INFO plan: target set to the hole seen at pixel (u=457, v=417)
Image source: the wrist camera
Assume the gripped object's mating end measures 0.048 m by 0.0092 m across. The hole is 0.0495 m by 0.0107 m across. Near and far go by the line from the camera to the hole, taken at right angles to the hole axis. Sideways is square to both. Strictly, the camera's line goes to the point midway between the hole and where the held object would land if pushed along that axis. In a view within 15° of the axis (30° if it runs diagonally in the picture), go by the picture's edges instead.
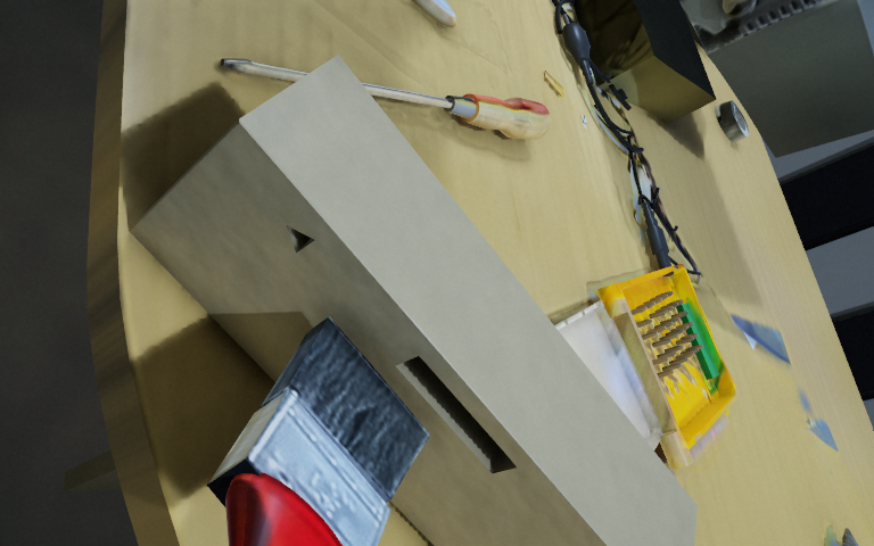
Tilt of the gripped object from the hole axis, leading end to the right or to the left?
left
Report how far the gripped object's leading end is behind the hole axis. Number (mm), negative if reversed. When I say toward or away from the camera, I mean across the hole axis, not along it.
-2.9
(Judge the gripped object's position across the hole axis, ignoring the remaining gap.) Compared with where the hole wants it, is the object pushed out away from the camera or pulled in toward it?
Pulled in
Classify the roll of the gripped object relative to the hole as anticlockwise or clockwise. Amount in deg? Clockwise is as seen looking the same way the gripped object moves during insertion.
anticlockwise, 2.0°
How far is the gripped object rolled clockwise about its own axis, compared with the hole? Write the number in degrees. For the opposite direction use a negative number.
-2.0
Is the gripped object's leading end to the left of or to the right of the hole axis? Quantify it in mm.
left, 28.3 mm
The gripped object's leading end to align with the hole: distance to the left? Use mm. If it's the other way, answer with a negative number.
-28.3
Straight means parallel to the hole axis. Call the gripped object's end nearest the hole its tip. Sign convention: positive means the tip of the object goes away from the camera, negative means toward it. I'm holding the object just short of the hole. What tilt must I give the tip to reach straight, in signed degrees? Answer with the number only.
-22.9
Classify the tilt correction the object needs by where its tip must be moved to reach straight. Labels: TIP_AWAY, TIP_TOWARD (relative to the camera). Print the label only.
TIP_TOWARD
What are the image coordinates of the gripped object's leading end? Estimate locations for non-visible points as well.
(369, 384)
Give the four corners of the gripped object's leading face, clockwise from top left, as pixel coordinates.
(307, 331), (329, 315), (430, 435), (408, 449)
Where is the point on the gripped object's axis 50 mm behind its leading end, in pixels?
(320, 480)
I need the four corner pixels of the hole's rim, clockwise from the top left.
(395, 366), (419, 355), (517, 467), (492, 473)
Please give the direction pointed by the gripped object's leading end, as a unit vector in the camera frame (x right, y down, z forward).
[0.13, -0.29, 0.95]
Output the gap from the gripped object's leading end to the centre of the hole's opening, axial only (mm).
7.6 mm
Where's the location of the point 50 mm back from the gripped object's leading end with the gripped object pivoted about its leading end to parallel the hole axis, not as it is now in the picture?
(281, 522)
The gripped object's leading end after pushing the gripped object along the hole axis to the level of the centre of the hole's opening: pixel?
(380, 367)
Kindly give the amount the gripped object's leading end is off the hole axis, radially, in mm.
28.4 mm
